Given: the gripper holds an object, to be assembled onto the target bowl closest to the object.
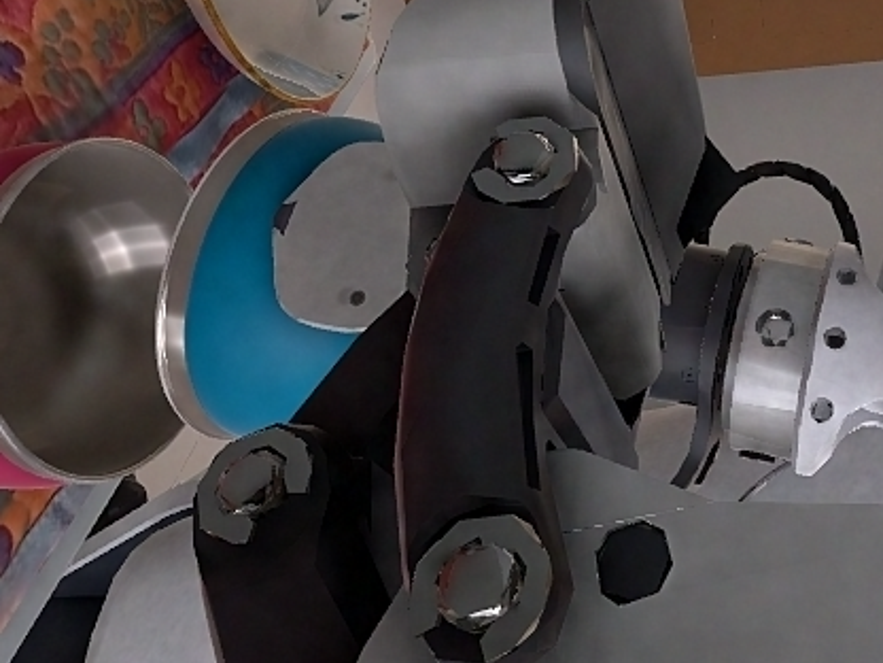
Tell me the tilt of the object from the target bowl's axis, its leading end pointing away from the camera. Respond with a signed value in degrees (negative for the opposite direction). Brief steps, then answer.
If it were straight, the object would be seen about 61° from end-on
It's seen about 59° from end-on
Its tail end leans 61 - 59 = 2° closer to the camera, so its leading end points farther from the camera
=> 2
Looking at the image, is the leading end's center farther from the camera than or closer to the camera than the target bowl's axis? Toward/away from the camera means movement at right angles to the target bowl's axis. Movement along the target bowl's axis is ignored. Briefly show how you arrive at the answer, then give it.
Leading end at (277, 269), target bowl at (121, 304)
Gap along the axis ≈ 50.4 mm
Pushed straight on, it lands at (141, 281)
Its miss has a component of 20.6 px farther from the camera
Scale that way ≈ 1.94 px/mm
Offset = 20.6 / 1.94 = 10.6 mm
=> Farther
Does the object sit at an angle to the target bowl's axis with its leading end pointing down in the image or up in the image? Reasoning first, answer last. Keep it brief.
Leading end at (277, 269)
10 mm back along its center line: (303, 273)
If it were straight, that would be at (304, 266)
The difference has a component of 6.3 px down in the image
At about 2.68 px/mm, that's 6.3 / 2.68 = 2.4 mm
Its tail end leans asin(2.4 / 10) = 14° that way, so its leading end points up in the image
=> Up
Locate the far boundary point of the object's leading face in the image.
(361, 264)
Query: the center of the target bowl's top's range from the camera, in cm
42.7 cm
